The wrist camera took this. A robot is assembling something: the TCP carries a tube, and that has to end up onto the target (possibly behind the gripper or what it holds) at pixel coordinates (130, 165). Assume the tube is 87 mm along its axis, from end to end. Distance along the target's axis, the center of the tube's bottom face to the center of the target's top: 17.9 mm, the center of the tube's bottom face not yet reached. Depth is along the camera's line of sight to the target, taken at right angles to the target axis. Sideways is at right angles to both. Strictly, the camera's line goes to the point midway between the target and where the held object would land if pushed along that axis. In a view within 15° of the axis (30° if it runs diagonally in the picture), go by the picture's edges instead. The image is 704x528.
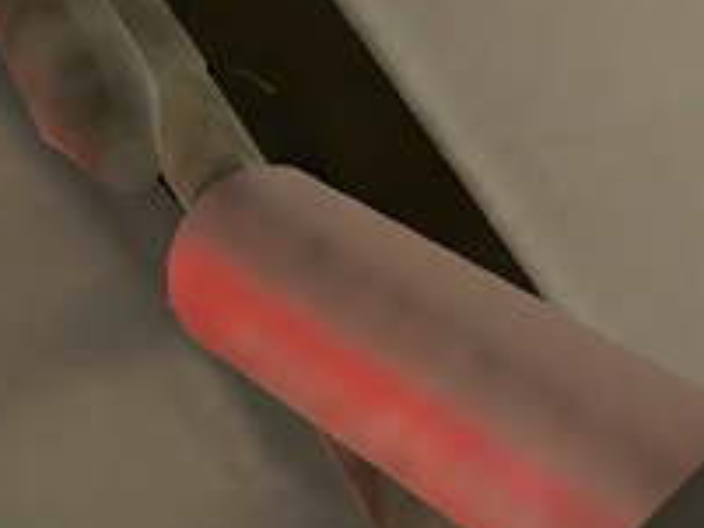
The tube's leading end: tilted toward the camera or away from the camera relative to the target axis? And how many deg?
0°
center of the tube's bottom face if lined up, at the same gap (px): [194, 280]

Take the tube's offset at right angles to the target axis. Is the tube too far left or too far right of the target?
right

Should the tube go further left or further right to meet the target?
left

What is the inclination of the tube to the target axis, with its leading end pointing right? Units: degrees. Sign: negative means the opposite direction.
-14
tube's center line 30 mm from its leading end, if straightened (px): [410, 511]
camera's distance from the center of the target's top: 16.9 cm
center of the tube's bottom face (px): [258, 260]
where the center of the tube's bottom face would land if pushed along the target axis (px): [189, 148]
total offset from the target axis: 4.0 mm
